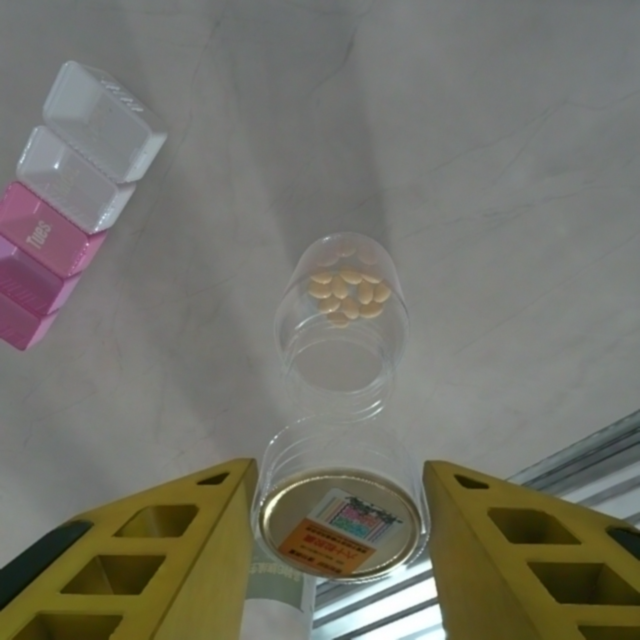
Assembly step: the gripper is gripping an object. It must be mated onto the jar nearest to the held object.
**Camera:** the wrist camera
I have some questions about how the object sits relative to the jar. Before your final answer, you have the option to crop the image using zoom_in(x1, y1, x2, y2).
zoom_in(160, 240, 470, 550)
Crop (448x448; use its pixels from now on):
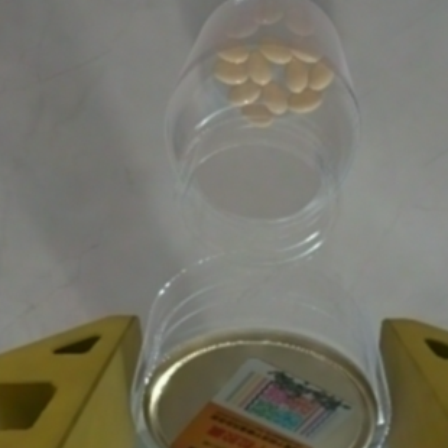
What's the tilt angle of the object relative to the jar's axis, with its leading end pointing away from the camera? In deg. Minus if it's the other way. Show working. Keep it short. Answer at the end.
If it were straight, the object would be seen about 47° from end-on
It's seen about 47° from end-on
Its back end leans 47 - 47 = 0°
So: 0
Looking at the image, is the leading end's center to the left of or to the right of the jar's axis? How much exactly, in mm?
2.7 mm right
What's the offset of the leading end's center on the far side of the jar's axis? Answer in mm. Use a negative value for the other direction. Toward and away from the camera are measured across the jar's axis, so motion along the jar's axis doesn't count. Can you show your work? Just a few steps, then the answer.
Leading end at (259, 339), jar at (254, 209)
Gap along the axis ≈ 22.7 mm
Pushed straight on, it lands at (264, 253)
Its miss has a component of 42.9 px further from the camera
Scale that way ≈ 3.96 px/mm
Offset = 42.9 / 3.96 = 10.8 mm
So: +10.8
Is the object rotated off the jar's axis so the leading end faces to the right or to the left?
Left
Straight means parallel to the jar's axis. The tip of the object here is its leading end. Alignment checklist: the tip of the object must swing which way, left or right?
right
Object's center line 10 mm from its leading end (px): (259, 390)
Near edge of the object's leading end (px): (267, 249)
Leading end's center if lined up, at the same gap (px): (247, 289)
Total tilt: 2°
